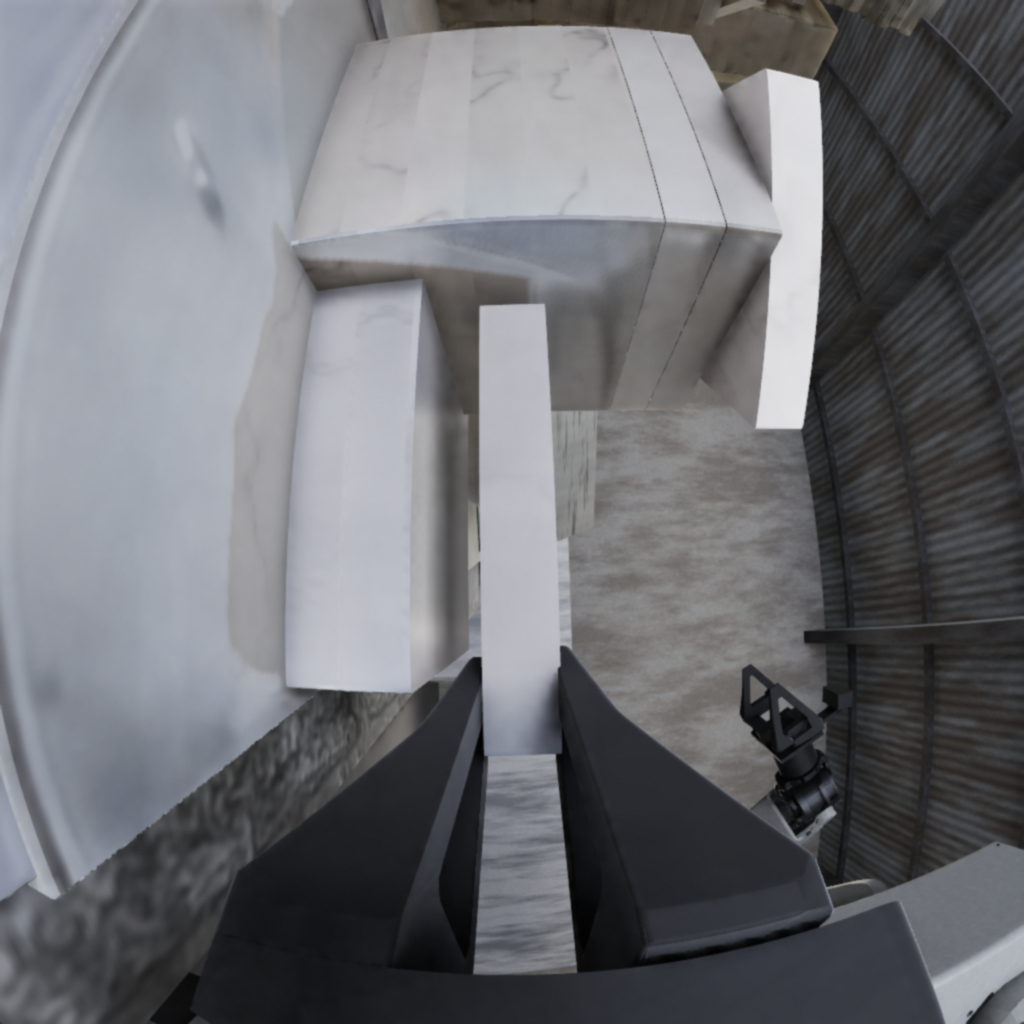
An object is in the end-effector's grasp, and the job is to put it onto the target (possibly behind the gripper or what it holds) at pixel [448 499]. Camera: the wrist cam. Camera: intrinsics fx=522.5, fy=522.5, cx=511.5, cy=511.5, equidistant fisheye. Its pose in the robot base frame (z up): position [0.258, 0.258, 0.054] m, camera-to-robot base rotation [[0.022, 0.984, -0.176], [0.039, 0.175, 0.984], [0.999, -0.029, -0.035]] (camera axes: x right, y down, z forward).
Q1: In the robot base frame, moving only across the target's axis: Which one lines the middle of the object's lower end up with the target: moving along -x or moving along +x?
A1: -x
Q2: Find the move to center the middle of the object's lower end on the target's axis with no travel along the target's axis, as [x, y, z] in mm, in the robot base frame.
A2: [-12.5, 4.1, 0.0]
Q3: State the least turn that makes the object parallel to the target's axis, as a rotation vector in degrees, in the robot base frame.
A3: [1, 0, 0]
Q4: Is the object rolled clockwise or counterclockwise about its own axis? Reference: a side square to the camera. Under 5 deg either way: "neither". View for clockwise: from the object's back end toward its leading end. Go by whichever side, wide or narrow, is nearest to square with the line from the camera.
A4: Clockwise
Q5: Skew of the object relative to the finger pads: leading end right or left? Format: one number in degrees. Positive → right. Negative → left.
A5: -90
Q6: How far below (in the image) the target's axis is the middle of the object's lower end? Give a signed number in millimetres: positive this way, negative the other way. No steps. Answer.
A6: 11.6
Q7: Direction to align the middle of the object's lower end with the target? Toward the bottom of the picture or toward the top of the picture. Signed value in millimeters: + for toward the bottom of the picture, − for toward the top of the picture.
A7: -11.6
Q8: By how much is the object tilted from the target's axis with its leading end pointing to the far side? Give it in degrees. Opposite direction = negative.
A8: -1
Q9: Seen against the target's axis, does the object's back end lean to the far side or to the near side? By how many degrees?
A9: 1 deg to the far side
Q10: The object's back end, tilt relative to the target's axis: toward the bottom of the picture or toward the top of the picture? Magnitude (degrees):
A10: 0 deg
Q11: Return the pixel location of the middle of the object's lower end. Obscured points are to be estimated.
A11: [494, 537]
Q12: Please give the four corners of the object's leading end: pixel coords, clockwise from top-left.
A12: [478, 287], [499, 433], [504, 684], [484, 757]
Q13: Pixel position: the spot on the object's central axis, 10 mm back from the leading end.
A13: [528, 536]
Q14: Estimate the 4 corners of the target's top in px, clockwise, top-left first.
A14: [421, 257], [468, 405], [470, 652], [412, 696]
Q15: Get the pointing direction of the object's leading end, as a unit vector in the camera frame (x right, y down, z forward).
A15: [-1.00, 0.03, 0.02]
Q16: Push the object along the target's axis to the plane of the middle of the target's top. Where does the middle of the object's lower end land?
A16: [446, 538]
